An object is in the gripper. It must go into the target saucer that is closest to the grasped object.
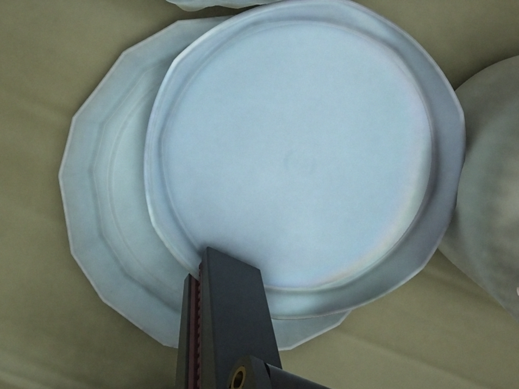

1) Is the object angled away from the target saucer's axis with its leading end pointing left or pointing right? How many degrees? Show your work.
Leading end at (299, 162)
10 mm back along its center line: (303, 166)
If it were straight, that would be at (303, 166)
The difference has a component of 0.2 px left
At about 2.86 px/mm, that's 0.2 / 2.86 = 0.1 mm
Its rear end leans asin(0.1 / 10) = 1° that way, so its leading end points right
Final answer: Right, 1°
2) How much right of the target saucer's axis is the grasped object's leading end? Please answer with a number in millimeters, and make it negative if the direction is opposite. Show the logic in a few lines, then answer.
Leading end at (299, 162), target saucer at (238, 197)
Gap along the axis ≈ 11.1 mm
Pushed straight in, it lands at (295, 158)
Its miss has a component of 56.4 px right
Scale that way ≈ 2.57 px/mm
Offset = 56.4 / 2.57 = 21.9 mm
Final answer: +21.9
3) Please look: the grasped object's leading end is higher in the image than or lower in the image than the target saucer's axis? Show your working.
Leading end at (299, 162), target saucer at (238, 197)
Gap along the axis ≈ 11.1 mm
Pushed straight in, it lands at (295, 158)
Its miss has a component of 38.7 px up in the image
Scale that way ≈ 2.54 px/mm
Offset = 38.7 / 2.54 = 15.2 mm
Final answer: Higher
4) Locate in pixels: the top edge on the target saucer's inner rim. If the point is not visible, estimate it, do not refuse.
(237, 13)
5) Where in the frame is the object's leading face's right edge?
(435, 161)
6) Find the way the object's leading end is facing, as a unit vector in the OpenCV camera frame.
[-0.03, -0.24, 0.97]
